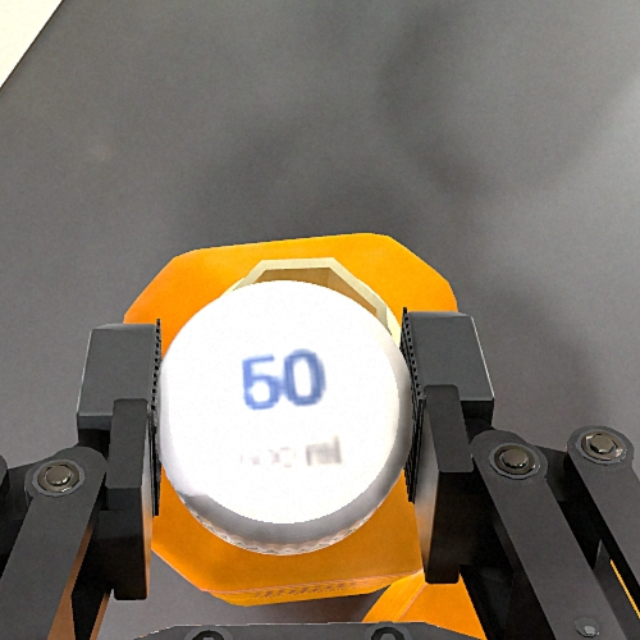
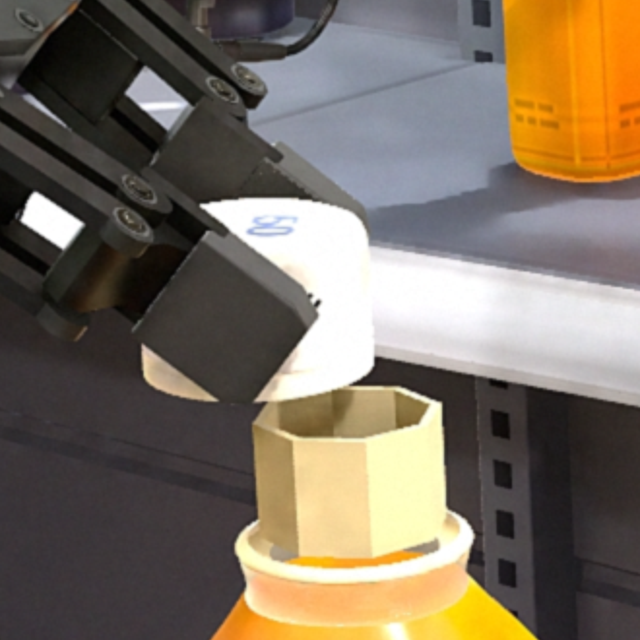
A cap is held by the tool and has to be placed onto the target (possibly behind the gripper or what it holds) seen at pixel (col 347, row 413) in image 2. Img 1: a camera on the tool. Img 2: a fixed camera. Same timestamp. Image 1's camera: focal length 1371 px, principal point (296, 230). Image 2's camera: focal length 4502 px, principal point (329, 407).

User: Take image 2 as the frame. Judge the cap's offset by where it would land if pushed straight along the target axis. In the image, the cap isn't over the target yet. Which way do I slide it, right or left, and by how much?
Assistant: Right, 12 mm

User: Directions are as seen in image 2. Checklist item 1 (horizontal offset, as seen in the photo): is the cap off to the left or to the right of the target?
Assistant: Left

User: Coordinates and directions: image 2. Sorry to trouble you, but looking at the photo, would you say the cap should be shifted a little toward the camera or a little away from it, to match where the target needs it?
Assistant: toward
